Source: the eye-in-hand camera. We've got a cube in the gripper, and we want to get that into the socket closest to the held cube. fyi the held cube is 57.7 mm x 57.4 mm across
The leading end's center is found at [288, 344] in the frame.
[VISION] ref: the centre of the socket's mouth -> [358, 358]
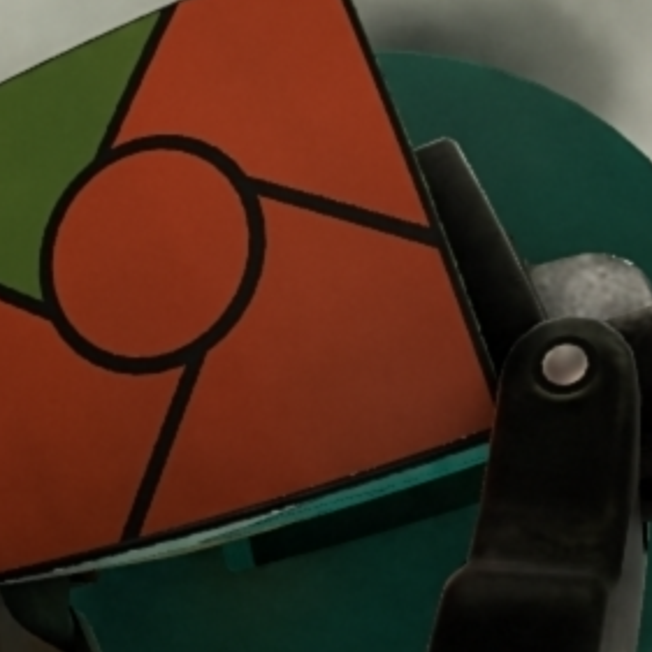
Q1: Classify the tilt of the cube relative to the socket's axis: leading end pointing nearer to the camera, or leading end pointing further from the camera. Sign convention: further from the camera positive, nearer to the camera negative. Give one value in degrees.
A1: 10.0
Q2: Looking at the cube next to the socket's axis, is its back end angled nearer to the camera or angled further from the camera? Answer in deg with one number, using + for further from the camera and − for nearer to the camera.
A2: -10.0
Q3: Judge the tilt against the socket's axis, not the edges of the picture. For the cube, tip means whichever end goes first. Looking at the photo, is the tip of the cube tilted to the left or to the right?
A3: To the right.
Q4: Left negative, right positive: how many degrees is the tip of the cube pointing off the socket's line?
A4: 9.3°
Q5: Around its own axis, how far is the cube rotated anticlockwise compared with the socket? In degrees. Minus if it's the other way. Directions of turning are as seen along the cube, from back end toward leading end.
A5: 0.4
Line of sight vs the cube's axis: 17.6 degrees
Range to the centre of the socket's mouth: 14.7 cm
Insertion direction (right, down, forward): [0.12, 0.46, 0.88]
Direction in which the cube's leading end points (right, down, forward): [0.23, 0.26, 0.94]
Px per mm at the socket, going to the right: 5.6
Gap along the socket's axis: 11 mm
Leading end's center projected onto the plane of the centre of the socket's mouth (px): [297, 366]
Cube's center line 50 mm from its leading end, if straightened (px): [226, 180]
